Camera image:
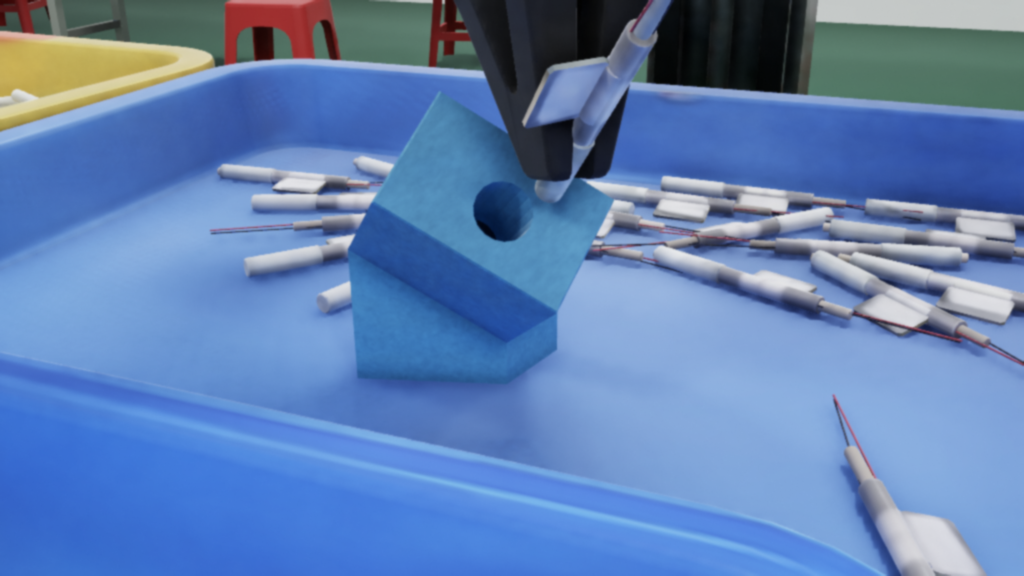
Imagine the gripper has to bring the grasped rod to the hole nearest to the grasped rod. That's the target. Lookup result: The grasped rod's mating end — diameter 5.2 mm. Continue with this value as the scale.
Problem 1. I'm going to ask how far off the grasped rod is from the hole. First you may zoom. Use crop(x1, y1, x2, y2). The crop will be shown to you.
crop(450, 80, 650, 280)
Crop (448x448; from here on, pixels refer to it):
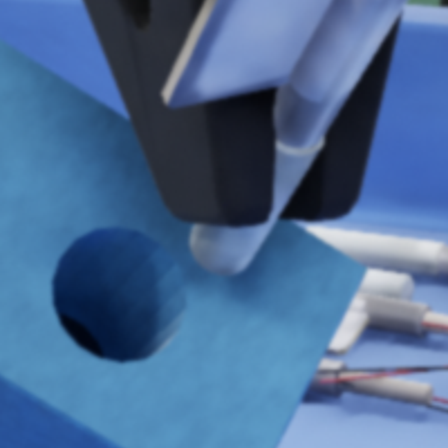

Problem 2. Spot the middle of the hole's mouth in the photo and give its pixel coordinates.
[119, 294]

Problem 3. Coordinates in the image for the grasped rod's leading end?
[220, 247]

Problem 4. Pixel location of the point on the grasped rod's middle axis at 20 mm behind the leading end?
[293, 124]

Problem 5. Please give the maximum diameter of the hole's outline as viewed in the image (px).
139

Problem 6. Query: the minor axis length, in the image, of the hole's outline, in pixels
128

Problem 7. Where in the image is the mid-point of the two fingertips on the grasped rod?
[261, 223]

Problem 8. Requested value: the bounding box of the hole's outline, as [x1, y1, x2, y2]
[52, 226, 185, 362]

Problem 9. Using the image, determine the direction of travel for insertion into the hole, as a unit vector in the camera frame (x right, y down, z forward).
[-0.28, 0.21, 0.94]

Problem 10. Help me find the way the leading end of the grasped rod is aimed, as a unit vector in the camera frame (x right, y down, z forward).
[-0.22, 0.35, 0.91]

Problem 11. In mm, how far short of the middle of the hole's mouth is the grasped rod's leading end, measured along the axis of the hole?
3.3 mm

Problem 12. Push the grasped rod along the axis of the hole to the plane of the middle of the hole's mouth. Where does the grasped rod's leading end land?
[207, 259]

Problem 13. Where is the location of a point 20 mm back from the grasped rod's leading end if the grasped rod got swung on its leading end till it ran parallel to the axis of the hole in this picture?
[309, 160]

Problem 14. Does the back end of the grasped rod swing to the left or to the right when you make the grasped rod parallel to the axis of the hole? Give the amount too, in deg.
3° right

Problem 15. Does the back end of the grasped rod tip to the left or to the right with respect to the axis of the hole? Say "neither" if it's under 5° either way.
neither

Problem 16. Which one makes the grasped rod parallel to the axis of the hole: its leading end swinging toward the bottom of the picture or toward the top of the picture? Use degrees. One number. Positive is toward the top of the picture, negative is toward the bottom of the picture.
8

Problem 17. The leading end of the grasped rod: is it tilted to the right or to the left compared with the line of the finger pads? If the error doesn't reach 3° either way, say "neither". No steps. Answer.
neither

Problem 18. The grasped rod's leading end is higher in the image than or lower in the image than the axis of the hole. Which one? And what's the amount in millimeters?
3.5 mm higher

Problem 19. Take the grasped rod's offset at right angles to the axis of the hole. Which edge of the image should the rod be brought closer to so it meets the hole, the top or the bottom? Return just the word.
bottom
